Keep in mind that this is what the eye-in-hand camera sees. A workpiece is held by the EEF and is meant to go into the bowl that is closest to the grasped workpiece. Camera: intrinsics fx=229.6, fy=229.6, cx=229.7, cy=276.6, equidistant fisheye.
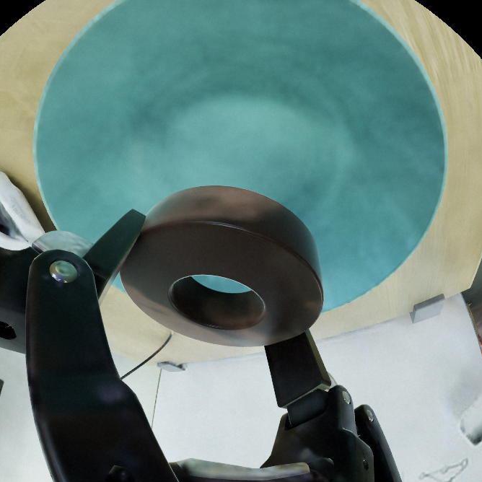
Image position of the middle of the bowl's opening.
(232, 223)
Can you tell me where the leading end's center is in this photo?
(225, 267)
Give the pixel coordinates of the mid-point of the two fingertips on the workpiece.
(216, 277)
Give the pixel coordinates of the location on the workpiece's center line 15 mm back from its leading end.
(218, 297)
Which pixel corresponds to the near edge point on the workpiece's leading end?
(233, 184)
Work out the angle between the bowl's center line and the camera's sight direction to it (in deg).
40 degrees
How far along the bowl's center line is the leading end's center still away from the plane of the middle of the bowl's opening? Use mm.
6.7 mm
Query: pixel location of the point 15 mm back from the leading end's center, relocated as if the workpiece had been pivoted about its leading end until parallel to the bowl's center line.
(221, 298)
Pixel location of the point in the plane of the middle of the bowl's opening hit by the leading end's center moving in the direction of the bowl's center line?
(226, 254)
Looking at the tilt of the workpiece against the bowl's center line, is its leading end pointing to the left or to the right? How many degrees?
right, 5 degrees
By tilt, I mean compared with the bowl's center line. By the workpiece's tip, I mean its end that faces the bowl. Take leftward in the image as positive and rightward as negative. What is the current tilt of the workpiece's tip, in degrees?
-5°
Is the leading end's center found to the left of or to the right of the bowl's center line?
left
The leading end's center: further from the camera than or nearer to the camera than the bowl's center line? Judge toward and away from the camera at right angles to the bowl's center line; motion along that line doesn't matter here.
further
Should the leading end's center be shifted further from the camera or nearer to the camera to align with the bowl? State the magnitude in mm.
nearer, 17.4 mm
